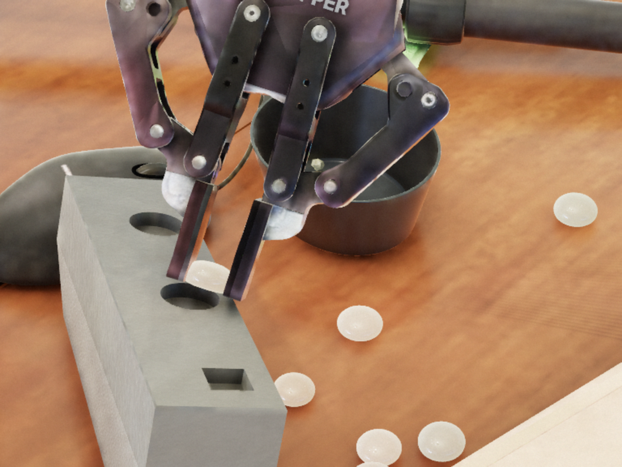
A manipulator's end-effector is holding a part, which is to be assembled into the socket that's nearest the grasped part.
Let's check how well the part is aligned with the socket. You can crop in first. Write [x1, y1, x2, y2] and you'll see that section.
[150, 210, 290, 350]
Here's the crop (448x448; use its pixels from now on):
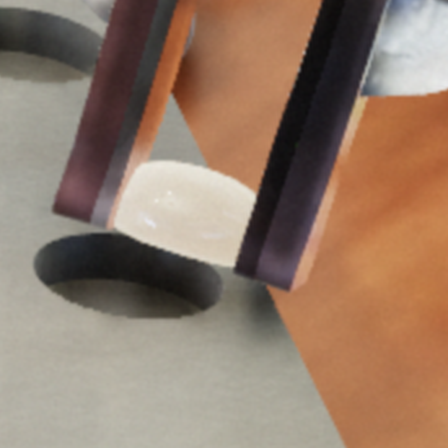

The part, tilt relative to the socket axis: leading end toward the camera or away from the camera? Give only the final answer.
Toward

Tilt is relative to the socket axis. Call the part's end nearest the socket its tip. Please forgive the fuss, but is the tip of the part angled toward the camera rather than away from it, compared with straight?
Yes

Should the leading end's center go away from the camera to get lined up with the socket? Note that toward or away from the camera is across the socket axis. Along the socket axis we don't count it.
Yes

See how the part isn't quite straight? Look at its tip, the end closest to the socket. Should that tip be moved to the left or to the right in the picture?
Right
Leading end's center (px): (179, 251)
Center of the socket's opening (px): (128, 275)
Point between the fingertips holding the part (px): (180, 247)
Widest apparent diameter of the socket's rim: 192 px
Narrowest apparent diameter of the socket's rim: 81 px
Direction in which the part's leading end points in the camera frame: [-0.30, 0.95, 0.03]
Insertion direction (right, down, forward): [-0.17, 0.90, 0.40]
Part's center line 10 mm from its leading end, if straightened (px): (192, 174)
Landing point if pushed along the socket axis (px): (172, 292)
